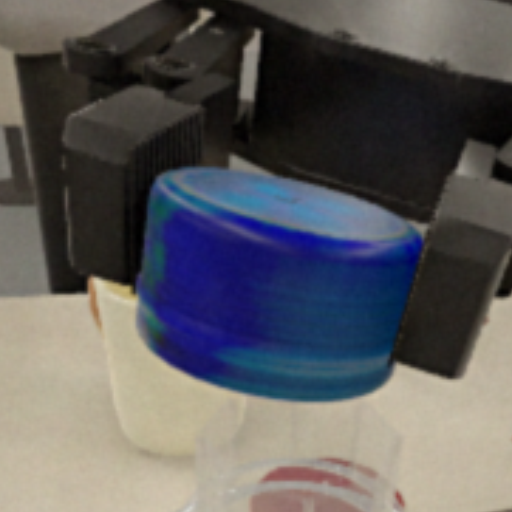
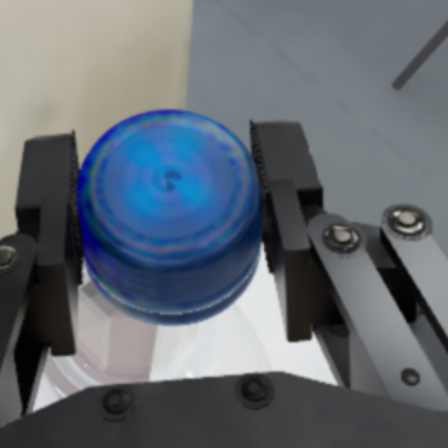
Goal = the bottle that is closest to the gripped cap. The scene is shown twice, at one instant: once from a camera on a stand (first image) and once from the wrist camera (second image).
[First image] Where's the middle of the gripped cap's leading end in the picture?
[269, 342]

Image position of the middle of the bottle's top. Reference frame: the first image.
[301, 436]

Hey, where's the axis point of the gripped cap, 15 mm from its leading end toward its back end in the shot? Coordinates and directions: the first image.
[291, 220]

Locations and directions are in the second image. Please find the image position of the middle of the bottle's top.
[134, 264]

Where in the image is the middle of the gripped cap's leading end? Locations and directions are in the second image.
[171, 239]

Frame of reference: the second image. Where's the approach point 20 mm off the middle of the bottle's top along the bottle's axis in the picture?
[141, 186]

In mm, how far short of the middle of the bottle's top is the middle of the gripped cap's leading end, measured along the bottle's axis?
10.6 mm

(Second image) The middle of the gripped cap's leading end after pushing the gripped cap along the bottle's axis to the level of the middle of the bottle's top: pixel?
[166, 280]

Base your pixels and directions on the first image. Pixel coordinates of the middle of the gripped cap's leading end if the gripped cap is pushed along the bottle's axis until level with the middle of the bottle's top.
[267, 415]

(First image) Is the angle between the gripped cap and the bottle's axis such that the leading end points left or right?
left

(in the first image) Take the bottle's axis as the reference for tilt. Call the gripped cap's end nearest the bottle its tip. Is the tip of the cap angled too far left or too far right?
Too far left

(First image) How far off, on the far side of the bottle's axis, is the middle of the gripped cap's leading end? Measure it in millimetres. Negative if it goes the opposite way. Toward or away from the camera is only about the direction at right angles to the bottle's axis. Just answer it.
+4.7

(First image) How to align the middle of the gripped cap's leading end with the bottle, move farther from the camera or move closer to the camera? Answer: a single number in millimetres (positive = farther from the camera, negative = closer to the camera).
-4.7

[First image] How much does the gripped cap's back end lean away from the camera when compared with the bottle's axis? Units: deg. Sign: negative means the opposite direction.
+4

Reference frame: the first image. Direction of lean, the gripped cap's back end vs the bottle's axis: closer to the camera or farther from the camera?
farther

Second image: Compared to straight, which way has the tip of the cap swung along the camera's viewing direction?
Away from the camera

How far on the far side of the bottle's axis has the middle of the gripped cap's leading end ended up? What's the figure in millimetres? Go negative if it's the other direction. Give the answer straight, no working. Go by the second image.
-2.5

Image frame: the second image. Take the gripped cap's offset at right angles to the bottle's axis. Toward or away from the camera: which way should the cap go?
Away from the camera
